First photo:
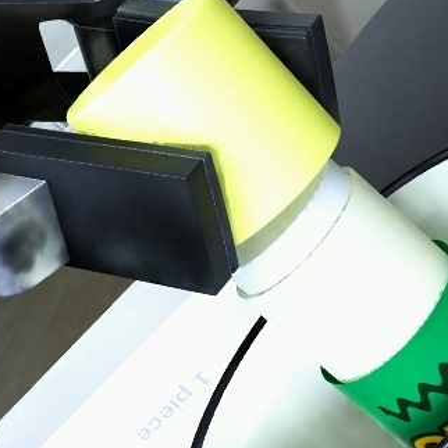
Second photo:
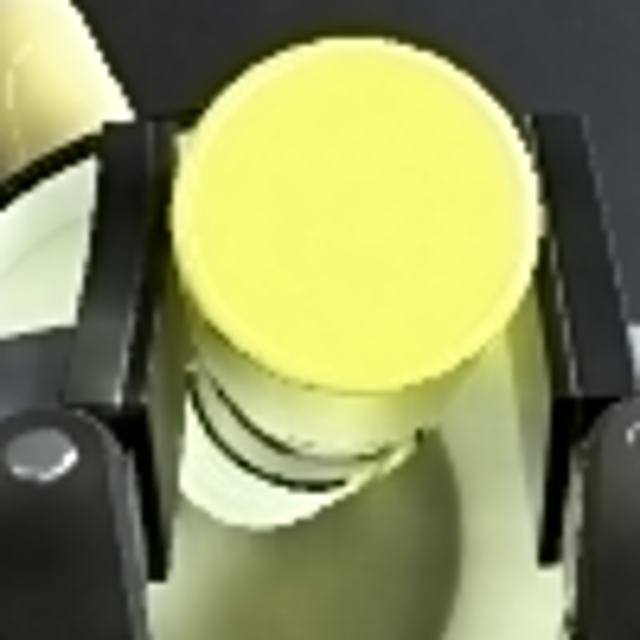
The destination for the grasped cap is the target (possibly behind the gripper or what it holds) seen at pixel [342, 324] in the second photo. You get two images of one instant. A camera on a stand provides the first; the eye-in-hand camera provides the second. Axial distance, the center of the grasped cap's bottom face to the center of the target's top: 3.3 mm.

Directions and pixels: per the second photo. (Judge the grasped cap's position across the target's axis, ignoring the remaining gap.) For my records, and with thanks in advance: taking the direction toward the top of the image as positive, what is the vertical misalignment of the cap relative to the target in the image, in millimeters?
+2.6 mm
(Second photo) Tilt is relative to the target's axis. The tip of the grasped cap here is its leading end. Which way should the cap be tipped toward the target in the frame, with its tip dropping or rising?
rising
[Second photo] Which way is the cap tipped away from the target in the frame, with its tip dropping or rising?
dropping
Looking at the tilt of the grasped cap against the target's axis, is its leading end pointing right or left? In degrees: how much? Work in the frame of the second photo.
5° right
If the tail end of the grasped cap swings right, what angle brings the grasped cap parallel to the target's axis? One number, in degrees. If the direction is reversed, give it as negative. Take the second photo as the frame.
+5
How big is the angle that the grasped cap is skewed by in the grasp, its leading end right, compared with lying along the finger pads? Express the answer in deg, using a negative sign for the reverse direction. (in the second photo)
-2
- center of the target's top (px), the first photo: (271, 211)
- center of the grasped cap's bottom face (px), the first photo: (266, 191)
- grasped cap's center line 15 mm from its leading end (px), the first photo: (201, 121)
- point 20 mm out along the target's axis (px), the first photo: (177, 129)
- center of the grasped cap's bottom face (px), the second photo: (343, 292)
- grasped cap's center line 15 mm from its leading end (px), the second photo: (349, 254)
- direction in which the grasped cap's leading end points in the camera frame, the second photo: [-0.04, 0.23, 0.97]
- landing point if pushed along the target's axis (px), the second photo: (339, 298)
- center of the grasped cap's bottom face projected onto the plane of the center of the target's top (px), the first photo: (282, 204)
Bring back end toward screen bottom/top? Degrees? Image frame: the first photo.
Toward screen bottom, 6°
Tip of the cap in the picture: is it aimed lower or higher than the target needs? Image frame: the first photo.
lower
